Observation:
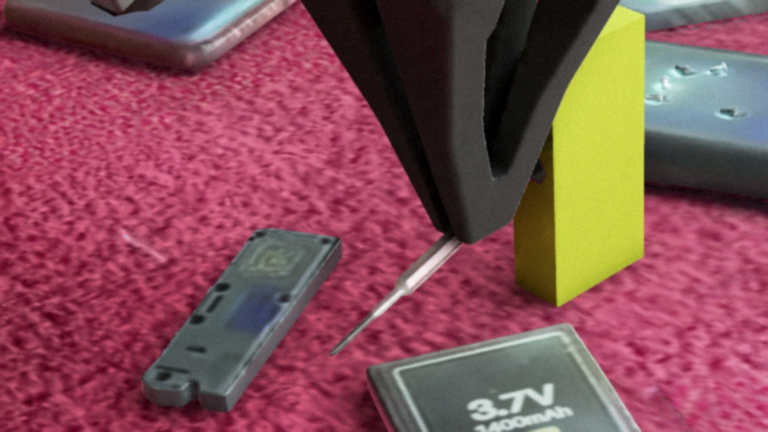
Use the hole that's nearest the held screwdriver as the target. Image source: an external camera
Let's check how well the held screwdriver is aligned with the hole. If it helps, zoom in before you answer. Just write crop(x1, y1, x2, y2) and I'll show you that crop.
crop(420, 140, 560, 280)
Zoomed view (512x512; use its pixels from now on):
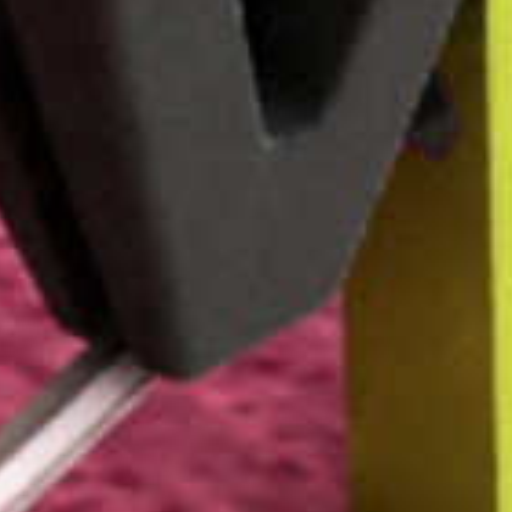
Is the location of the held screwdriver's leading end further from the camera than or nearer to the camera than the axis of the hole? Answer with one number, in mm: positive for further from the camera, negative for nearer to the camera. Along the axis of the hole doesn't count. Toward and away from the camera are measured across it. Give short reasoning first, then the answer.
Leading end at (379, 124), hole at (419, 107)
Gap along the axis ≈ 3.3 mm
Pushed straight in, it lands at (418, 103)
Its miss has a component of 0.8 px nearer to the camera
Scale that way ≈ 10.15 px/mm
Offset = 0.8 / 10.15 = 0.1 mm
Answer: -0.1
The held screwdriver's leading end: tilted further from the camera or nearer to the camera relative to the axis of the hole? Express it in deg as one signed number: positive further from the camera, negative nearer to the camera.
-5
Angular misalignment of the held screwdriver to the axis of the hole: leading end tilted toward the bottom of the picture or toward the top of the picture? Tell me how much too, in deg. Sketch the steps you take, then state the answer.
Leading end at (379, 124)
30 mm back along its center line: (51, 433)
If it were straight, that would be at (7, 322)
The difference has a component of 119.4 px toward the bottom of the picture
At about 17.44 px/mm, that's 119.4 / 17.44 = 6.8 mm
Its rear end leans asin(6.8 / 30) = 13° that way, so its leading end points toward the top of the picture
Answer: Up, 13°
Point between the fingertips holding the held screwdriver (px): (195, 323)
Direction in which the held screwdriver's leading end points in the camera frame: [0.66, -0.60, 0.45]
